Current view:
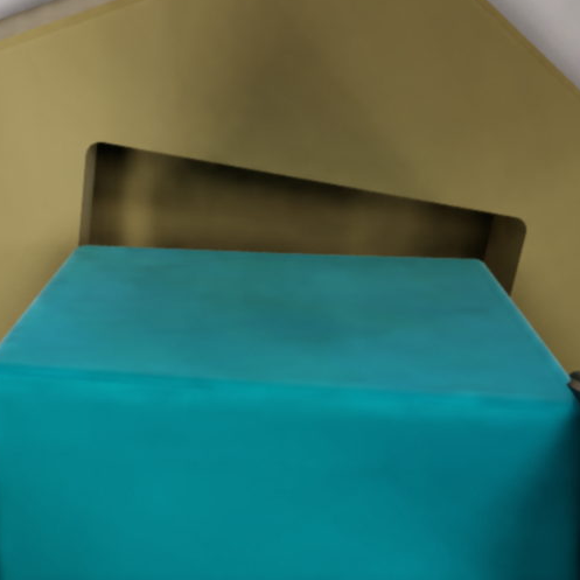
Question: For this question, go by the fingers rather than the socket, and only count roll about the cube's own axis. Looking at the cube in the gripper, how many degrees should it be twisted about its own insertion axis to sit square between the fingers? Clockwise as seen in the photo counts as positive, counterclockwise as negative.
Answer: -8°

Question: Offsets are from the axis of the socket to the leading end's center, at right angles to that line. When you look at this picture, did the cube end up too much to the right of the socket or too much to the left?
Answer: left

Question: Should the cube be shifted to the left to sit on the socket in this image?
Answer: No

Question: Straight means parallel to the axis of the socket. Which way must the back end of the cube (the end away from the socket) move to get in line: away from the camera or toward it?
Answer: Away from the camera

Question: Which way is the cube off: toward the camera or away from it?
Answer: Away from the camera, 4.5 mm.

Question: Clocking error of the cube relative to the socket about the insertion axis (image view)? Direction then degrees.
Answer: CCW 8 deg
